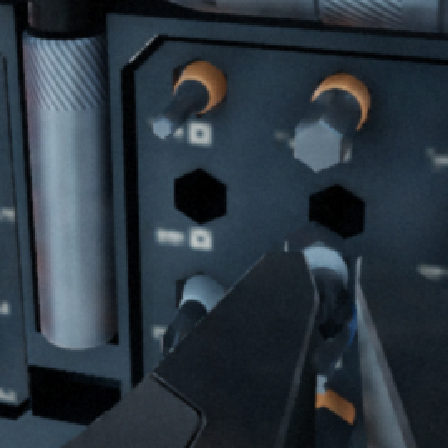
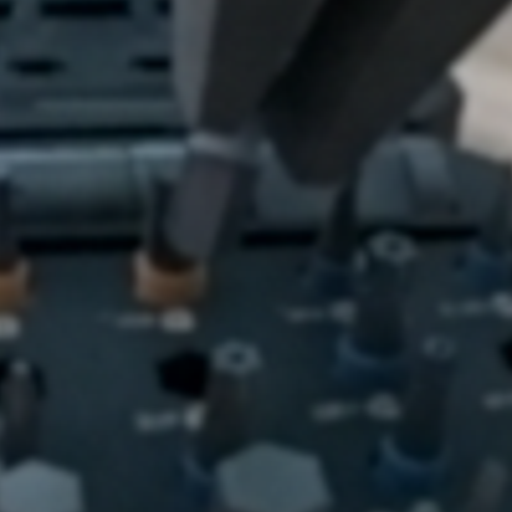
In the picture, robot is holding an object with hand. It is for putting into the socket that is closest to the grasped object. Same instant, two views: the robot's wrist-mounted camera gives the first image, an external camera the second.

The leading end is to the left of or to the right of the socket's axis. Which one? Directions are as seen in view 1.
left

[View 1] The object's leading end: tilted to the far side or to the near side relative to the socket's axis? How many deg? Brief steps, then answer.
Leading end at (312, 250)
20 mm back along its center line: (325, 307)
If it were straight, that would be at (271, 347)
The difference has a component of 51.7 px to the near side
At about 8.87 px/mm, that's 51.7 / 8.87 = 5.8 mm
Its rear end leans asin(5.8 / 20) = 17° that way, so its leading end points to the far side
So: 17° to the far side

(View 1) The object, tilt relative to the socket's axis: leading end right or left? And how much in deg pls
9° left

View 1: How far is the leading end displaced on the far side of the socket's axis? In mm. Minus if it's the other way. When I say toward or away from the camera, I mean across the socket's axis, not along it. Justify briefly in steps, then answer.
View 1: leading end at (312, 250), socket at (337, 213)
View 2: leading end at (197, 247), socket at (193, 374)
Let g be the gap along the axis, d the offset away from view 1's camera, and s the offset to the right in view 1
s ≈ -0.9 mm
In view 1 it looks 4.9 mm out along the axis: 0.47 g + 0.88 d + 0.01 s = 4.9
In view 2 it looks 11.7 mm out along the axis: 0.77 g - 0.63 d - 0.06 s = 11.7
Solving: g = 13.7 mm, d = -1.7 mm
So: -1.7
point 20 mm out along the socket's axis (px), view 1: (304, 293)
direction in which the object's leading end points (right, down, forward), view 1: [0.01, -0.11, 0.99]
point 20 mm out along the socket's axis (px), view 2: (210, 201)
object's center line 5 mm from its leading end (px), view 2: (212, 197)
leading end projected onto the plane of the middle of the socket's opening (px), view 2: (186, 362)
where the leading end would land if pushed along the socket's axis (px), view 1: (334, 199)
